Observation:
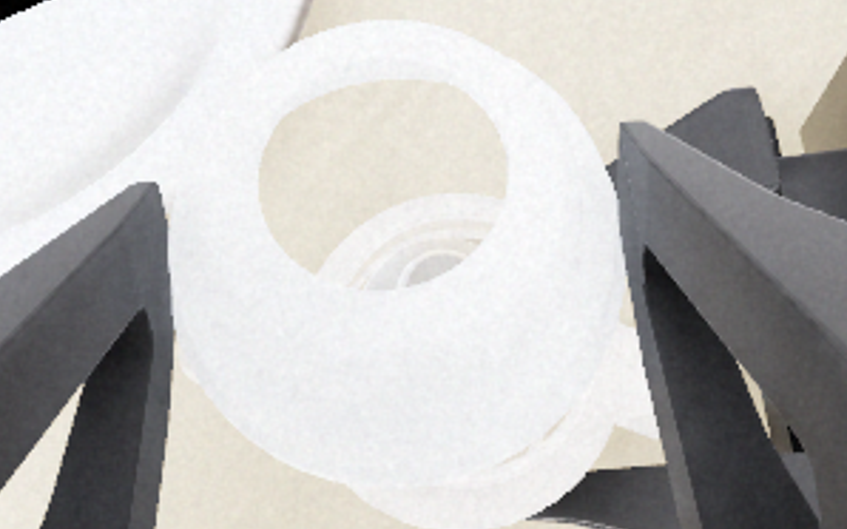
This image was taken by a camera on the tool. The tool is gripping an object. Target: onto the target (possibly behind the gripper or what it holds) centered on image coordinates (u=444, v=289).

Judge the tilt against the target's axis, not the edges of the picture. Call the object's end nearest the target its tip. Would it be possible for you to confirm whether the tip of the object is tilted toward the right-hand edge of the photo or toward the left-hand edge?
It is tilted toward the right-hand edge.
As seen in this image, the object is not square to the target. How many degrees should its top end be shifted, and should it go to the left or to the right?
2 degrees, to the right
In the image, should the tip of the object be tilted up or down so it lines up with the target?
up
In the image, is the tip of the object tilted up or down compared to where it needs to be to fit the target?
down
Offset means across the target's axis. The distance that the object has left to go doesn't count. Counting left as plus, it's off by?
5.5 mm
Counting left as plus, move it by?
-5.5 mm
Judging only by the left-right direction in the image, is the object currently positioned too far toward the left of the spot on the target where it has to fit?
Yes
